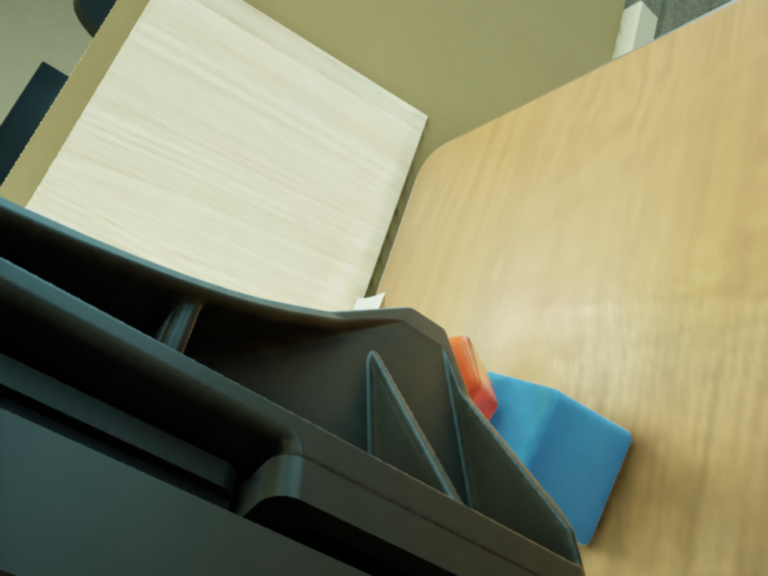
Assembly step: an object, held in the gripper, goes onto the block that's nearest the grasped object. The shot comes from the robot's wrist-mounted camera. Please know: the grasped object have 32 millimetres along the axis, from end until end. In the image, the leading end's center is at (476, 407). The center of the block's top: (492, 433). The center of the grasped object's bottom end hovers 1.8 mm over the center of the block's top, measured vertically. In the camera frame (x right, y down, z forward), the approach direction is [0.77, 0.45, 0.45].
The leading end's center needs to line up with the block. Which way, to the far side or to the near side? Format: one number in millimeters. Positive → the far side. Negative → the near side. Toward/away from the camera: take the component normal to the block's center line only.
-7.9
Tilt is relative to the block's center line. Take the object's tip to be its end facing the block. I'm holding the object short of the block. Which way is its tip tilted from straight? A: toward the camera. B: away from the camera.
B
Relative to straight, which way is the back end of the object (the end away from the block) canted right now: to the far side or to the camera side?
Camera side
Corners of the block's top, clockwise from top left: (482, 366), (556, 388), (504, 513), (435, 472)
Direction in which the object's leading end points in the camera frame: [0.75, 0.43, 0.51]
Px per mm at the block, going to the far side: 2.7
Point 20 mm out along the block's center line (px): (432, 403)
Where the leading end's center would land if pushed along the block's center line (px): (480, 409)
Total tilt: 4 degrees
